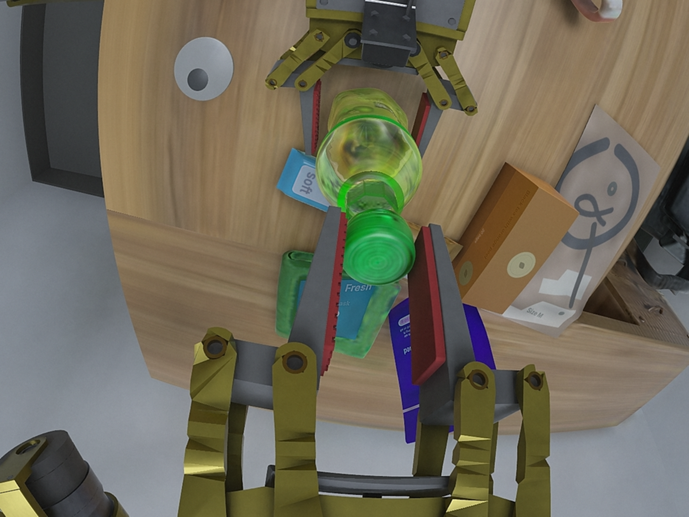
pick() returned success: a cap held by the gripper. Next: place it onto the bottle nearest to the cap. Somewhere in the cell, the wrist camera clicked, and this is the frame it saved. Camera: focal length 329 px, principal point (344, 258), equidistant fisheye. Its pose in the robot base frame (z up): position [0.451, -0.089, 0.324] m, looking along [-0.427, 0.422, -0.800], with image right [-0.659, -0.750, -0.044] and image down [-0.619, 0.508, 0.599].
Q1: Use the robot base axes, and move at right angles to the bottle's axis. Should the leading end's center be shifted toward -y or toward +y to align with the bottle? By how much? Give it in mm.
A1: -y, 0.6 mm
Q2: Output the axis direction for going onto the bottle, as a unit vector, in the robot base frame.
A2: [0.00, 0.00, -1.00]
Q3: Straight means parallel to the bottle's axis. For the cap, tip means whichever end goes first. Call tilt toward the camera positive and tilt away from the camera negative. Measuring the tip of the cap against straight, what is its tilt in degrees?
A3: +5.0°
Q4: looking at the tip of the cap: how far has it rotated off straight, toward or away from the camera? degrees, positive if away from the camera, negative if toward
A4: -5.0°
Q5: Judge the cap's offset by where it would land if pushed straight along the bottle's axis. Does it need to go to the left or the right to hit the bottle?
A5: left
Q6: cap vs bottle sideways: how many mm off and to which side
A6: 1.9 mm, right
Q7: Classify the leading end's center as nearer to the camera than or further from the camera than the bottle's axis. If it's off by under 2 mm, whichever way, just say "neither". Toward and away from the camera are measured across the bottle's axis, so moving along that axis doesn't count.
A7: further
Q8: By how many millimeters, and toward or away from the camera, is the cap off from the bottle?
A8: 3.7 mm away from the camera.
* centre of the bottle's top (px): (371, 216)
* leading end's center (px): (376, 235)
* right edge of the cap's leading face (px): (409, 233)
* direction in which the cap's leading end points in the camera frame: [0.05, -0.67, 0.74]
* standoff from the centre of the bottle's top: 9.8 mm
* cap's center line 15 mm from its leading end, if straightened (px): (378, 256)
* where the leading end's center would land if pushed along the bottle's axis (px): (376, 223)
